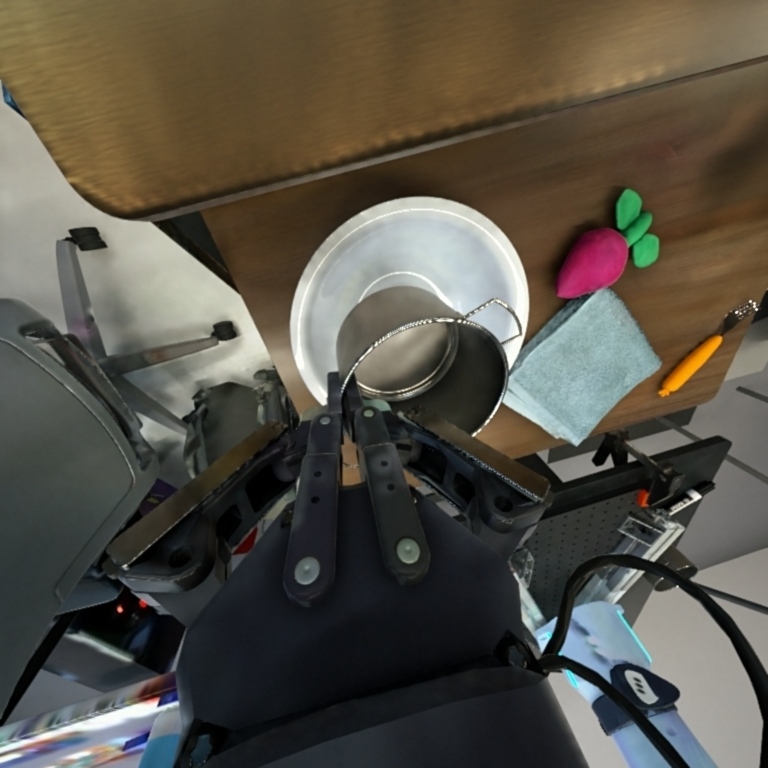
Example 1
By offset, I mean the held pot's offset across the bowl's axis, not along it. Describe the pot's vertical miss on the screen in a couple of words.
Too far up

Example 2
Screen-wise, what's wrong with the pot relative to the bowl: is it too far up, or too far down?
It's too far up on the screen.

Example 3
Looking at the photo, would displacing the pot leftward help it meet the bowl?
No

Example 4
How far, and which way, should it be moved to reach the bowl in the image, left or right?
24.1 mm right

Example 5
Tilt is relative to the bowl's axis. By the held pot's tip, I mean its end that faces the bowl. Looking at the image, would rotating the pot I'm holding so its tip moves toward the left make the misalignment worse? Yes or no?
Yes

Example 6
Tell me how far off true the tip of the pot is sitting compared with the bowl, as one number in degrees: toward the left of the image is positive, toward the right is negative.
3°

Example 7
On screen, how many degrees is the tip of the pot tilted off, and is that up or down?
5°, up

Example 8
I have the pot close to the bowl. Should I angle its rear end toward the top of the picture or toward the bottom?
Top
